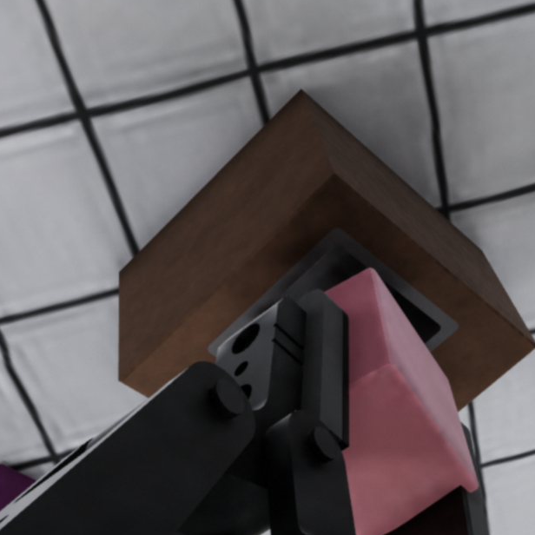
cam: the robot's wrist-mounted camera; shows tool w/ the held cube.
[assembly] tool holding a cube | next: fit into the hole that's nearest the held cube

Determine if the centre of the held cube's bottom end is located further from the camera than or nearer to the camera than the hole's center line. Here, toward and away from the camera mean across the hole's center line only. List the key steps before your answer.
Leading end at (343, 361), hole at (336, 337)
Gap along the axis ≈ 10.7 mm
Pushed straight in, it lands at (333, 329)
Its miss has a component of 8.6 px nearer to the camera
Scale that way ≈ 3.7 px/mm
Offset = 8.6 / 3.7 = 2.3 mm
=> Nearer
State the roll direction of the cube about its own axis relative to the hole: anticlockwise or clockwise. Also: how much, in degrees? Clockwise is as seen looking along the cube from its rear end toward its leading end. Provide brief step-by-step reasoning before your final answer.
Across its leading end, its midline runs from (276, 396) to (412, 324)
Matched to the hole, that would run from (288, 408) to (401, 311)
So it's rolled about 14° clockwise
=> 14° clockwise
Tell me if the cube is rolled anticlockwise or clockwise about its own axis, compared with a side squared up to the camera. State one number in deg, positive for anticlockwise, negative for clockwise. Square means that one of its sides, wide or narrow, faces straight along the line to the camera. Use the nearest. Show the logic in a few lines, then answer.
Across its leading end, its midline runs from (276, 396) to (412, 324)
Square to the camera, that would run from (264, 371) to (421, 350)
So it's rolled about 24° anticlockwise
=> +24
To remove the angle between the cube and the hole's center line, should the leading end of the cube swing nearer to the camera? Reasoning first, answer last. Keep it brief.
If it were straight, the cube would be seen about 40° from end-on
It's seen about 35° from end-on
Its rear end leans 40 - 35 = 5° nearer to the camera, so its leading end points further from the camera
=> Yes
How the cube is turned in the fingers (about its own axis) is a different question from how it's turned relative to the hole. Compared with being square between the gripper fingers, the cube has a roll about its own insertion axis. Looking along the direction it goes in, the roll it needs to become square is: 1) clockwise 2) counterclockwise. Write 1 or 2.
2
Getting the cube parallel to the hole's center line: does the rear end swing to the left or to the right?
Right
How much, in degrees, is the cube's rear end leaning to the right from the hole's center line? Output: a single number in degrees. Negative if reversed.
-5
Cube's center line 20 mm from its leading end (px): (351, 423)
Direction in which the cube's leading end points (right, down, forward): [-0.09, -0.49, 0.87]
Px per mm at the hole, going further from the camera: 3.7
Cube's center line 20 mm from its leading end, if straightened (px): (364, 428)
